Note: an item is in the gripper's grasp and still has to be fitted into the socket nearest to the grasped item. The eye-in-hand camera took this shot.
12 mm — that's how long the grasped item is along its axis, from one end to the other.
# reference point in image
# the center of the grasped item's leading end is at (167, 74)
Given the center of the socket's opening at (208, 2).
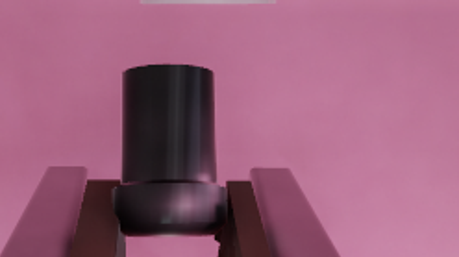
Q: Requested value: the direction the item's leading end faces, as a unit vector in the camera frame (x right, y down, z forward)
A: [-0.01, -1.00, -0.06]

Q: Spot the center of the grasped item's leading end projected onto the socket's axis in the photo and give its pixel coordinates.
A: (207, 77)

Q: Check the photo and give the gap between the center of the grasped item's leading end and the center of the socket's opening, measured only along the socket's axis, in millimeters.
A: 5.1 mm

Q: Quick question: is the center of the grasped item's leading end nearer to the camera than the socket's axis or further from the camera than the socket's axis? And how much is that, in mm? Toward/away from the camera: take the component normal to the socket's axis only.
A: Can't tell exactly from this view: somewhere between 13.0 mm nearer and 11.0 mm further. I'd look again from closer, or from another side.

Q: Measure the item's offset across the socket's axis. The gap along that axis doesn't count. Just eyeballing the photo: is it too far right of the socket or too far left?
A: It's too far left.

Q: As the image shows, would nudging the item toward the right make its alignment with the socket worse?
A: No

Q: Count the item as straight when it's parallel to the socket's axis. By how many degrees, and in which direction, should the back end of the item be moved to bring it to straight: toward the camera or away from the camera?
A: 17°, away from the camera

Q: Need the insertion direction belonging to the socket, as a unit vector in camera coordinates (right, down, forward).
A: [0.00, -0.94, -0.35]

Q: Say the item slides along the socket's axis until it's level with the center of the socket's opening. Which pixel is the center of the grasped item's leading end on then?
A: (166, 2)

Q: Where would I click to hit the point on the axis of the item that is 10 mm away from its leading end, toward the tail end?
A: (169, 208)
